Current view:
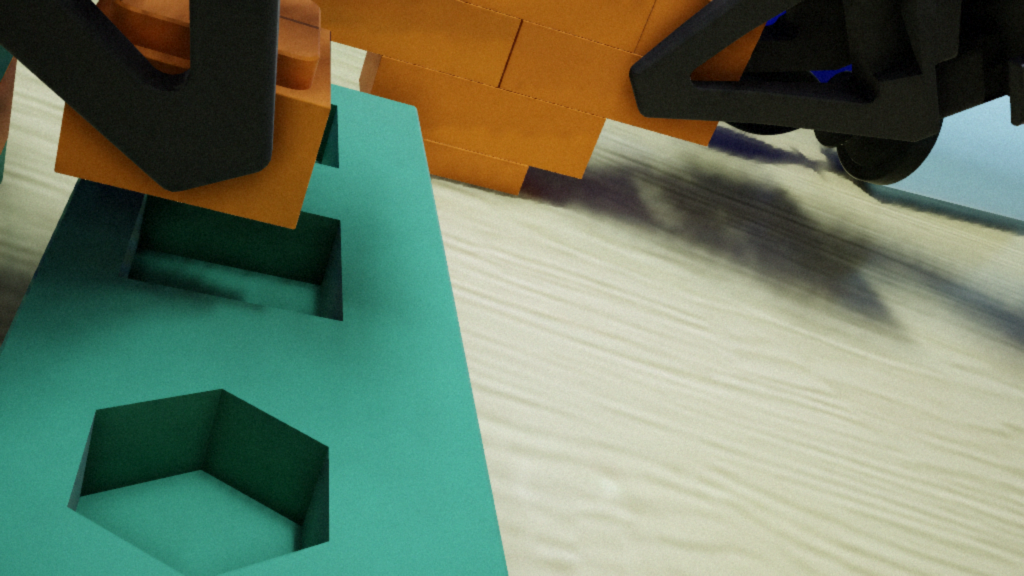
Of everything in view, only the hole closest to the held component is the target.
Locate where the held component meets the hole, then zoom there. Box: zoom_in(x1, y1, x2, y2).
zoom_in(0, 0, 550, 550)
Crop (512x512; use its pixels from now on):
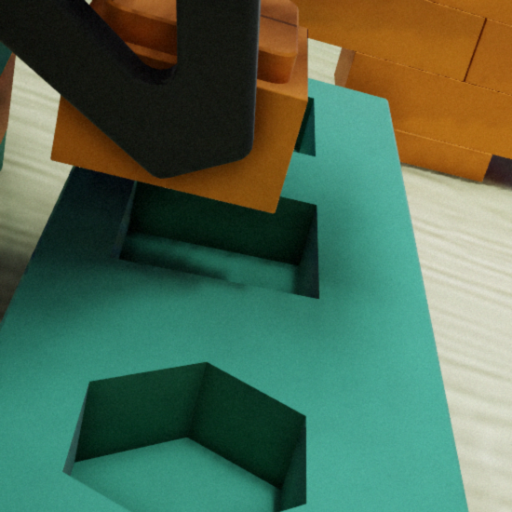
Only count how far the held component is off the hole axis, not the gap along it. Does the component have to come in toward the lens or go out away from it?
out
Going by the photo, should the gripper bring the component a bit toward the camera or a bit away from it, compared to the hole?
A bit away from the camera, 3.8 mm.
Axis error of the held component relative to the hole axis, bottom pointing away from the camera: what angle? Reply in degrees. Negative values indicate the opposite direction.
0
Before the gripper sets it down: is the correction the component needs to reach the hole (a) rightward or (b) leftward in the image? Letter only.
a
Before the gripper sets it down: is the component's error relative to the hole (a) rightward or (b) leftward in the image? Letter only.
b
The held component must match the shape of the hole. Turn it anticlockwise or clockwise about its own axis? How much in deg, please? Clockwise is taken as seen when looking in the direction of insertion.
0 degrees
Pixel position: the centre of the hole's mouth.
[225, 228]
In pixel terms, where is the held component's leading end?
[178, 142]
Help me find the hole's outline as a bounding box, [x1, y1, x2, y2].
[109, 164, 319, 299]
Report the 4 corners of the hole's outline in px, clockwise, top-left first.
[140, 164], [316, 204], [319, 299], [109, 257]
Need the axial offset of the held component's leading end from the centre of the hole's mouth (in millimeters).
15.8 mm
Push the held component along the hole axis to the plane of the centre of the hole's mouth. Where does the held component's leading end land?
[161, 225]
